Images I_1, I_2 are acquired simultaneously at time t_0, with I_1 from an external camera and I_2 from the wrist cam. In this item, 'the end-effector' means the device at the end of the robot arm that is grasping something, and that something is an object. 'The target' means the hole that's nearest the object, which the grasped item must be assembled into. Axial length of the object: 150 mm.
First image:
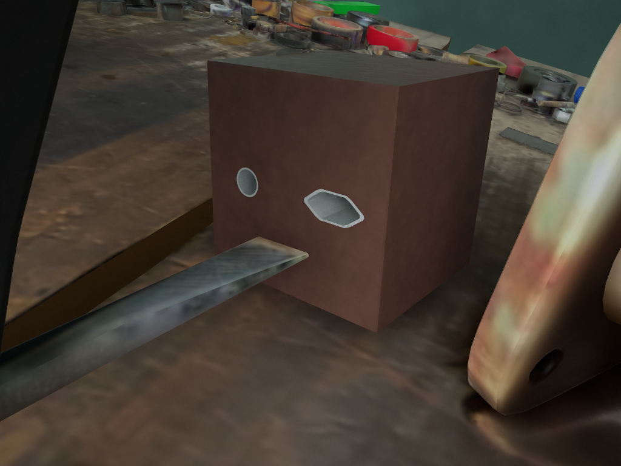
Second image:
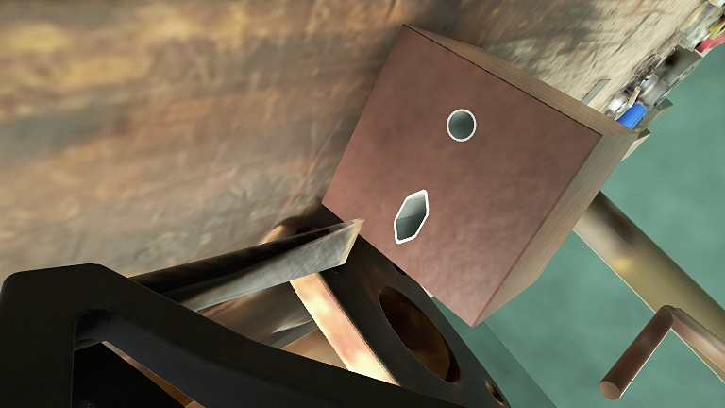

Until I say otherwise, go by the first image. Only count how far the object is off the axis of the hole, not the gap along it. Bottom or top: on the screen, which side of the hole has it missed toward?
bottom
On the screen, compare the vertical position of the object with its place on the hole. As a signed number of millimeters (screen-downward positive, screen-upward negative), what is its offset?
+4 mm
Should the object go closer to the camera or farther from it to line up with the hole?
Farther
